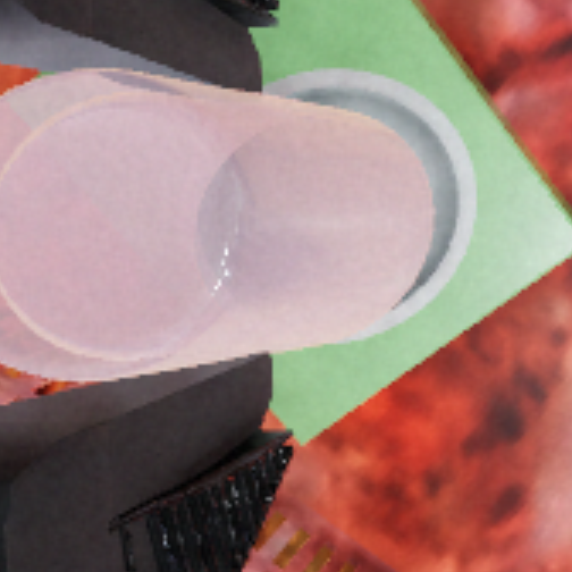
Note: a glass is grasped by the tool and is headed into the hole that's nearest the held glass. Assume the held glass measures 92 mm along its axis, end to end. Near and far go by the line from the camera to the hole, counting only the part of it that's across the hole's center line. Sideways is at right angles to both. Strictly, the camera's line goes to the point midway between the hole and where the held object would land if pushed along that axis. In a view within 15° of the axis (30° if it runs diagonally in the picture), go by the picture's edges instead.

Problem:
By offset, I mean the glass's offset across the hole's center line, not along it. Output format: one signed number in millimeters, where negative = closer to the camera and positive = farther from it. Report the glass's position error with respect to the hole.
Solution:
4
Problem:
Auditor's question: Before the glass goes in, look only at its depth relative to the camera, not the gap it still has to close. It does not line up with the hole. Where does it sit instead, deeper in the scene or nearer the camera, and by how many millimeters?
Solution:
Deeper in the scene, 4 mm
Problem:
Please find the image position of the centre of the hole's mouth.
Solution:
(328, 210)
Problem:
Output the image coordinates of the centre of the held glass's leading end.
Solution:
(311, 228)
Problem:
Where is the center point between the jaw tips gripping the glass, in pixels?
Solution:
(261, 227)
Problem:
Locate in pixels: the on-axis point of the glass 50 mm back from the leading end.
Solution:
(209, 229)
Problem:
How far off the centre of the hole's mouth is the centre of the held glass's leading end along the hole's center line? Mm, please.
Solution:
Hard to tell at this size: roughly 0 to 22 mm. A closer look would help.
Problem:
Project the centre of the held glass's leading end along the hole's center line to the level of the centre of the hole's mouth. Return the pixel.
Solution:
(320, 222)
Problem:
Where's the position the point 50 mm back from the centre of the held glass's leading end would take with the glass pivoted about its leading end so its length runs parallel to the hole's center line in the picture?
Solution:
(239, 272)
